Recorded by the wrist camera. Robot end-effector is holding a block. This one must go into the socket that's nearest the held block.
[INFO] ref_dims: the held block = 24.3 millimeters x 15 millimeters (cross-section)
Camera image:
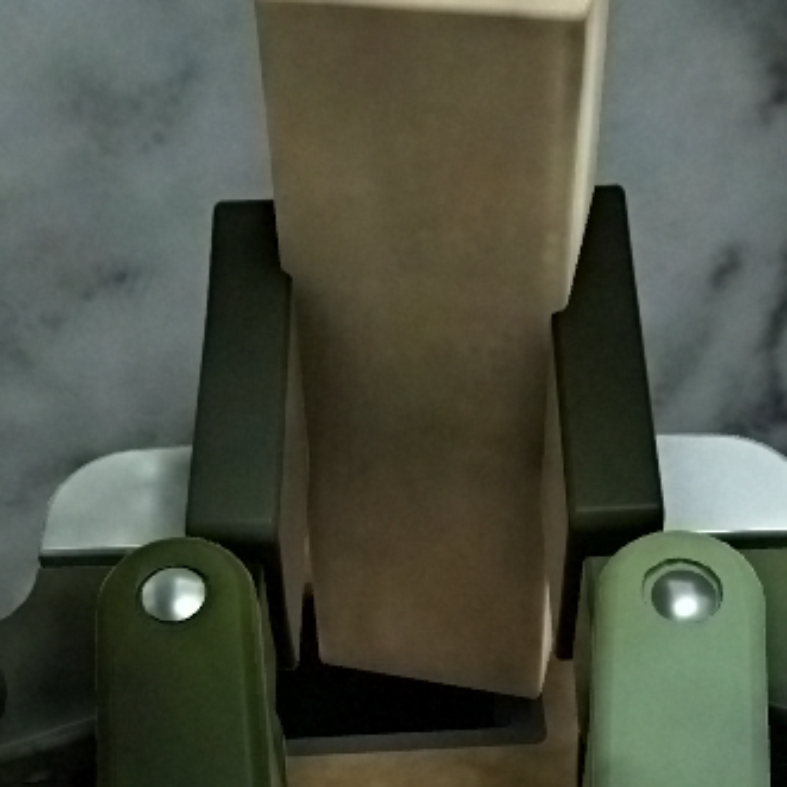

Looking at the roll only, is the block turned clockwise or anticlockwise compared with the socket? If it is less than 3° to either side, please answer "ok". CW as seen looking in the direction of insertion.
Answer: clockwise

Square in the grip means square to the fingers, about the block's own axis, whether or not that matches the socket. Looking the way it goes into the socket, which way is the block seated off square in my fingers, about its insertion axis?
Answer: Clockwise

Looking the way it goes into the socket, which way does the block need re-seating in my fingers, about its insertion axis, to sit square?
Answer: Counterclockwise

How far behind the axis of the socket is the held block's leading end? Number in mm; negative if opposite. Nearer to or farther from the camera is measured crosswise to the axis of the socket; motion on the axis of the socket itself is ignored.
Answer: 1.3

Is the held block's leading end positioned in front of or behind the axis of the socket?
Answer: behind

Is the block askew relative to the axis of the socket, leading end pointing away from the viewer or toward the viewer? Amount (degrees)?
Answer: away, 0.1°
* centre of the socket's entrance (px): x=371, y=662
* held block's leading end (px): x=442, y=632
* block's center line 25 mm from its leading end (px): x=440, y=467
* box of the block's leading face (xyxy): [318, 568, 562, 702]
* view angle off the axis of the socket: 40.0°
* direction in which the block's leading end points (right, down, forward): [0.08, 0.64, 0.76]
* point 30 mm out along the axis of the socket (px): x=357, y=465
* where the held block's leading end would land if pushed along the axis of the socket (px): x=442, y=650
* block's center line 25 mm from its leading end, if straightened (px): x=439, y=466
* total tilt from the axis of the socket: 0.3°
